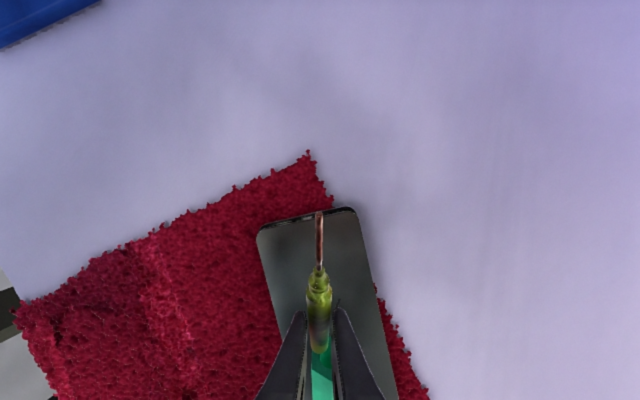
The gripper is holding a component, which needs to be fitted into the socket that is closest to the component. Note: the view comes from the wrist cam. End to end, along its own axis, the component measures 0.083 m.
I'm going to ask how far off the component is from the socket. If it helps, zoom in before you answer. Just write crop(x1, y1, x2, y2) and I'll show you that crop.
crop(260, 280, 370, 390)
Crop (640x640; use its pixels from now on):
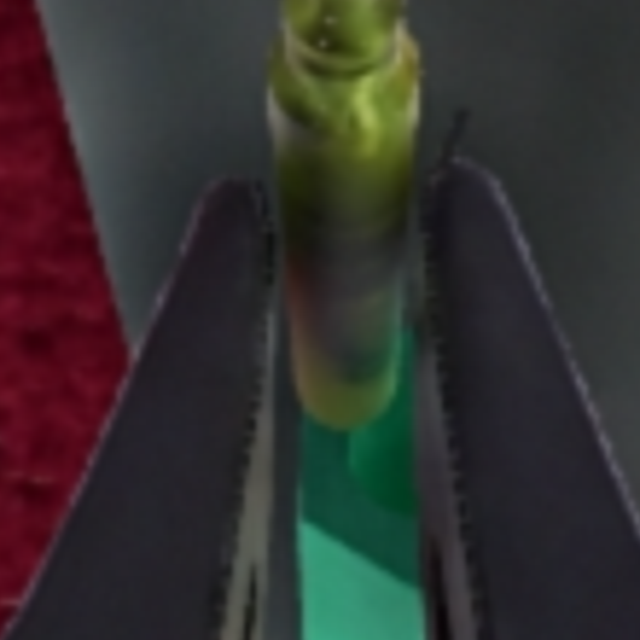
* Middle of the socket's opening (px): (414, 449)
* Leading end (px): (346, 375)
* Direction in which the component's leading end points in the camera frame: [0.00, 0.76, 0.65]
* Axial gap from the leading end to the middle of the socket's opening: 6.2 mm
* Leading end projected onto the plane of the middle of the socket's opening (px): (346, 423)
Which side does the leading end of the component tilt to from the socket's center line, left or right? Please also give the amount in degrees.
Left, 1 degree
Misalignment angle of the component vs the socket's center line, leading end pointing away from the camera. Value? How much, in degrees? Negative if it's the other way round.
14
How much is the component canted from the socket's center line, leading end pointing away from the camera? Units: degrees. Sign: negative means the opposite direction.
14
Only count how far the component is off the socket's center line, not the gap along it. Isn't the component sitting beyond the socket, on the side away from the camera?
Yes
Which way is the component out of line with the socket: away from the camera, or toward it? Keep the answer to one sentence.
It is out of line away from the camera.
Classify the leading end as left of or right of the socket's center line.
Left
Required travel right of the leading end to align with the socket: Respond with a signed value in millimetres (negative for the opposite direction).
5.5
